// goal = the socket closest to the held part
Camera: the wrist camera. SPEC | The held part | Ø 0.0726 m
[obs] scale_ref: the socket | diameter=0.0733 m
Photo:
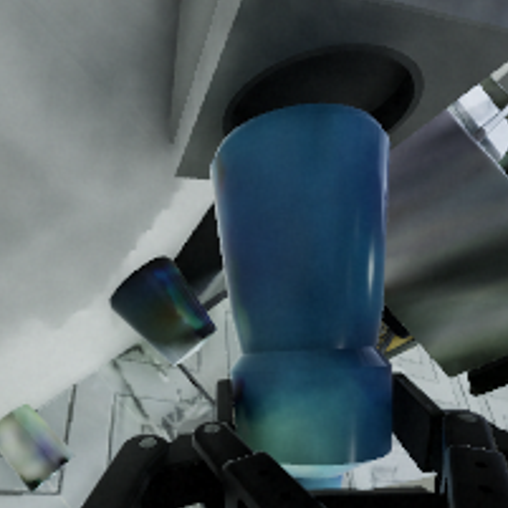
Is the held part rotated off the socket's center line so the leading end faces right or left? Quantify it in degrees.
right, 1°
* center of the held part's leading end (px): (295, 153)
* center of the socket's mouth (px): (317, 119)
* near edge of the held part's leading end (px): (289, 104)
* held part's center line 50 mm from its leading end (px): (302, 271)
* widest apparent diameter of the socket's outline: 189 px
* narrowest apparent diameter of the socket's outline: 102 px
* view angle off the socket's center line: 60°
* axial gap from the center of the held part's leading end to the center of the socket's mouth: 13.8 mm
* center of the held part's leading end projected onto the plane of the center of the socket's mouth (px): (293, 121)
